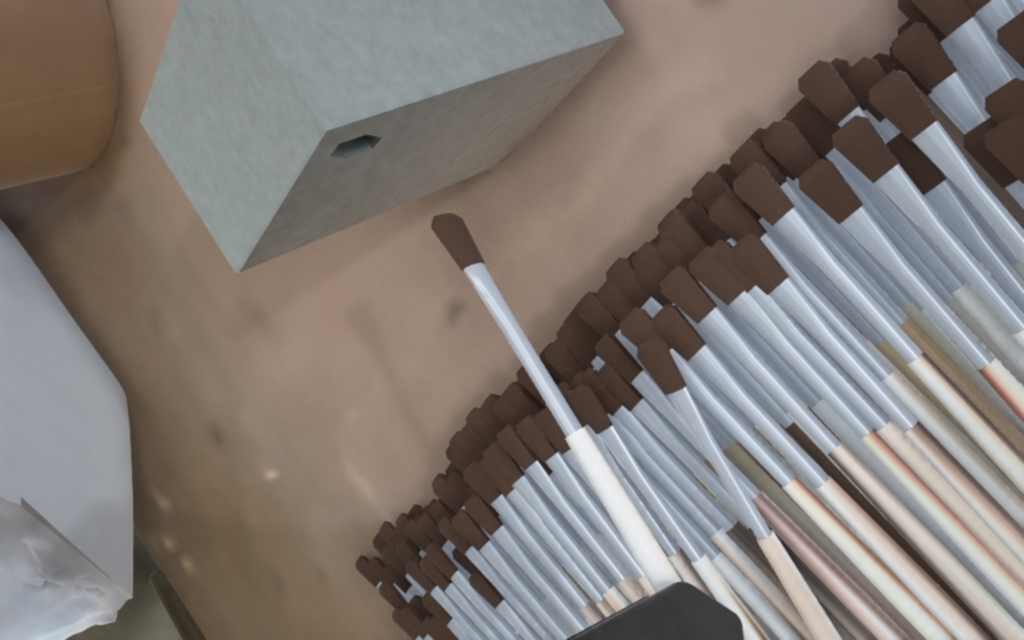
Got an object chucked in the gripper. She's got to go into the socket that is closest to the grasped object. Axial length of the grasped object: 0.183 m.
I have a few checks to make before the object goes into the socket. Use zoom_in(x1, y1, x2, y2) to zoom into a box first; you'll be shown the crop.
zoom_in(260, 30, 590, 360)
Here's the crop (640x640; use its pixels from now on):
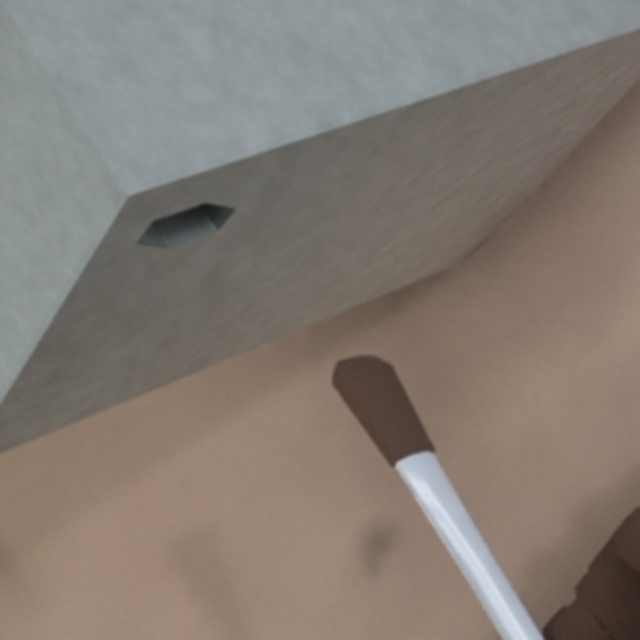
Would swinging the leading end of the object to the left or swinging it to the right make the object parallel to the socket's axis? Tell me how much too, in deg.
2° left
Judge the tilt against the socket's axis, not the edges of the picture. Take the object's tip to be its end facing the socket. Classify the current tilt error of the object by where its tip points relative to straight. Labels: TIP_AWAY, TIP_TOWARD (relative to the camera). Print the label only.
TIP_AWAY
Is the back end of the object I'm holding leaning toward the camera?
Yes.
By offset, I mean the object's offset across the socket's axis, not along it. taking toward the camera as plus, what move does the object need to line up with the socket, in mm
+6.7 mm
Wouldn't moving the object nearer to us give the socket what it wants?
Yes
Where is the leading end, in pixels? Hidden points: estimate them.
(353, 360)
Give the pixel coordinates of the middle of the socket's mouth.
(187, 226)
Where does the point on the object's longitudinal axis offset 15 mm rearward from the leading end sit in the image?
(444, 509)
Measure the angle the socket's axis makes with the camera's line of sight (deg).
72
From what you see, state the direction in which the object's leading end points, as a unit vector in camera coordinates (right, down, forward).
[-0.51, -0.84, 0.20]
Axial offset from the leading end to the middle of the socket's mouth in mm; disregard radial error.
15.2 mm
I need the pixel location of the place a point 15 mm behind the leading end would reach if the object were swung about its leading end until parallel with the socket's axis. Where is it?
(451, 509)
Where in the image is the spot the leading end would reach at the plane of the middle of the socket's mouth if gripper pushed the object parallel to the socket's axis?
(256, 211)
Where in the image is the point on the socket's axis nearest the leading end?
(288, 381)
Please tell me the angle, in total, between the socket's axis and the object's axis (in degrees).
7
